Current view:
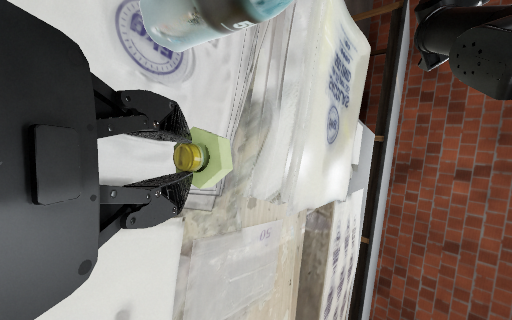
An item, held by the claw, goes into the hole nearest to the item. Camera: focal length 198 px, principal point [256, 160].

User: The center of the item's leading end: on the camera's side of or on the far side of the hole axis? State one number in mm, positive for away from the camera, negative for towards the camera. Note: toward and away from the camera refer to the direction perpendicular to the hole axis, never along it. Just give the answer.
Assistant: 1.6
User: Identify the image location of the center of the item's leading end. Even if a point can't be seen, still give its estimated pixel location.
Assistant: [193, 157]
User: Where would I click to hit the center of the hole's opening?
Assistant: [196, 157]
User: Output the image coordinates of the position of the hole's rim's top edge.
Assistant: [197, 141]
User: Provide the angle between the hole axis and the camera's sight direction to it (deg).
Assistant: 37°
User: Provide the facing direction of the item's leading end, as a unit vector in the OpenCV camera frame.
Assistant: [0.42, -0.03, 0.91]
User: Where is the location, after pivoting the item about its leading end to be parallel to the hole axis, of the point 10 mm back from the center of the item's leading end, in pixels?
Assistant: [186, 156]
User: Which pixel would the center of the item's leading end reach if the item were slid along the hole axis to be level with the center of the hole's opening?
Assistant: [194, 157]
